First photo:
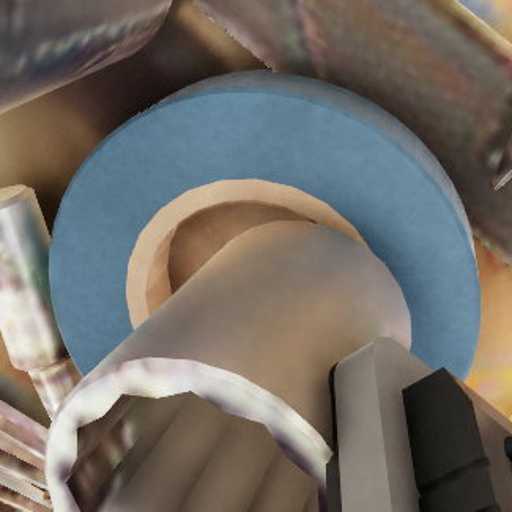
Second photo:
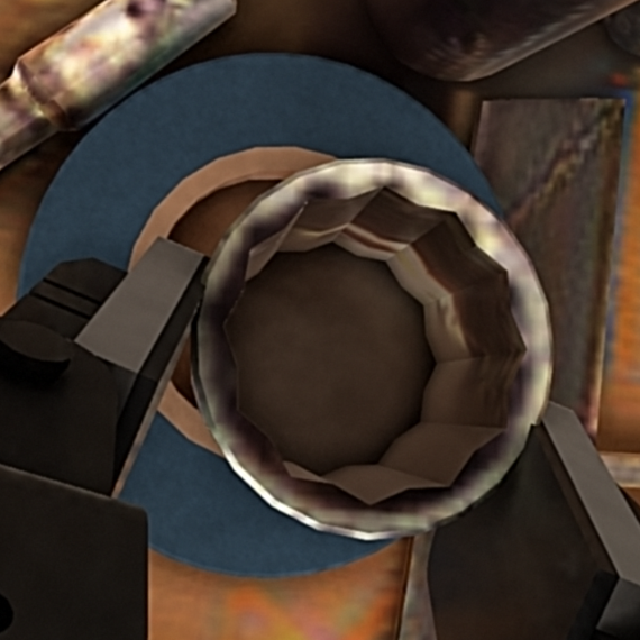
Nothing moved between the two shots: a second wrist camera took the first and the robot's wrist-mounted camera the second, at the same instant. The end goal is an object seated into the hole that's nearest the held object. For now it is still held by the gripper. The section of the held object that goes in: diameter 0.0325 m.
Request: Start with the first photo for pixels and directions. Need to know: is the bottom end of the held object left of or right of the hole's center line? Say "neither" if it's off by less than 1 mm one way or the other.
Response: Right
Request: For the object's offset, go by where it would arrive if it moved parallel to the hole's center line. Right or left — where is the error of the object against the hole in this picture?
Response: Right
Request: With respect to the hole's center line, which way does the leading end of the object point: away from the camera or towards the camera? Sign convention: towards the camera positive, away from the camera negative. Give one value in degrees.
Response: 2.6
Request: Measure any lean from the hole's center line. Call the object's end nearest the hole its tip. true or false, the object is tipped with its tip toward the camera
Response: true
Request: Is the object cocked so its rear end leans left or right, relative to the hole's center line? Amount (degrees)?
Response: 5.9° left
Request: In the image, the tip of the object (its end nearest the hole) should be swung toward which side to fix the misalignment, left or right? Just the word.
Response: left
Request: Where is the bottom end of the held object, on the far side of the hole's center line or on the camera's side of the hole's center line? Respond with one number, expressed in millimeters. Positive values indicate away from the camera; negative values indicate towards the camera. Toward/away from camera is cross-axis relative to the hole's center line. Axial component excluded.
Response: -3.0
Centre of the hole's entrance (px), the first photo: (253, 307)
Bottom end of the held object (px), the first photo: (302, 322)
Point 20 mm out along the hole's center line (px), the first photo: (219, 377)
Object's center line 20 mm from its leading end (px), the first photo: (258, 398)
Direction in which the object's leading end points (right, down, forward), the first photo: [0.28, -0.32, 0.91]
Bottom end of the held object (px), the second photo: (316, 358)
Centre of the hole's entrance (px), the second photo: (281, 301)
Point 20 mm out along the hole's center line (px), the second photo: (310, 301)
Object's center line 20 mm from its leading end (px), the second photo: (341, 350)
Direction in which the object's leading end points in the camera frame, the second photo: [-0.14, 0.31, 0.94]
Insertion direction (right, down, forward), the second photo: [-0.20, 0.21, 0.96]
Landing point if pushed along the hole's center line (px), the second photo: (310, 357)
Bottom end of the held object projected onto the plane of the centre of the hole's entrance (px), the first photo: (306, 310)
